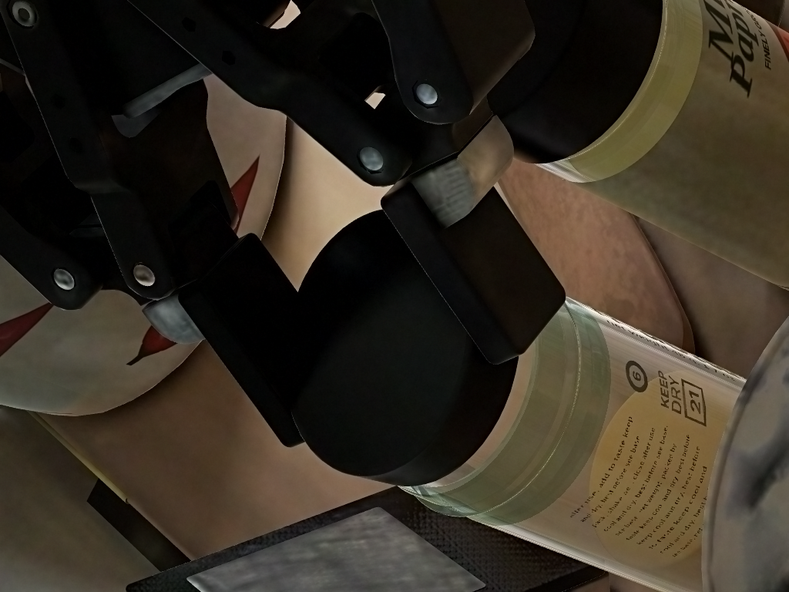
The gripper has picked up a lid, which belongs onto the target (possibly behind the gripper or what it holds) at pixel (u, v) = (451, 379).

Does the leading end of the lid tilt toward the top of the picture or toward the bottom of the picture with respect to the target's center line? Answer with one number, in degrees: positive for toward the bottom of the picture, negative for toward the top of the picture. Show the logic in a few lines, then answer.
Leading end at [421, 351]
10 mm back along its center line: [383, 342]
If it were straight, that would be at [383, 335]
The difference has a component of 6.9 px toward the bottom of the picture
At about 5.41 px/mm, that's 6.9 / 5.41 = 1.3 mm
Its tail end leans asin(1.3 / 10) = 7° that way, so its leading end points toward the top of the picture
=> -7
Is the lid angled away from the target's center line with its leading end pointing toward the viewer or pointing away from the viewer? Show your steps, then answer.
Leading end at [421, 351]
10 mm back along its center line: [383, 342]
If it were straight, that would be at [383, 335]
The difference has a component of 2.9 px toward the viewer
At about 3.39 px/mm, that's 2.9 / 3.39 = 0.9 mm
Its tail end leans asin(0.9 / 10) = 5° that way, so its leading end points away from the viewer
=> Away
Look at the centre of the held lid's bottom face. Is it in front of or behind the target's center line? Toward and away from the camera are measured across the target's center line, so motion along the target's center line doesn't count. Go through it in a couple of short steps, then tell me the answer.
Leading end at [421, 351], target at [451, 379]
Gap along the axis ≈ 7.8 mm
Pushed straight on, it lands at [450, 363]
Its miss has a component of 6.8 px away from the viewer
Scale that way ≈ 3.43 px/mm
Offset = 6.8 / 3.43 = 2.0 mm
=> Behind
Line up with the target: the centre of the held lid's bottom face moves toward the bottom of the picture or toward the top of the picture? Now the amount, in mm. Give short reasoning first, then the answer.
Leading end at [421, 351], target at [451, 379]
Gap along the axis ≈ 7.8 mm
Pushed straight on, it lands at [450, 363]
Its miss has a component of 14.1 px toward the top of the picture
Scale that way ≈ 5.31 px/mm
Offset = 14.1 / 5.31 = 2.7 mm
=> Down, 2.7 mm
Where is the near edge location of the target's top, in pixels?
[527, 411]
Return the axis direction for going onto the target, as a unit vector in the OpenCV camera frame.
[0.72, 0.31, 0.62]
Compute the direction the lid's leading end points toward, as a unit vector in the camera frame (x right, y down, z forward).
[0.71, 0.17, 0.69]
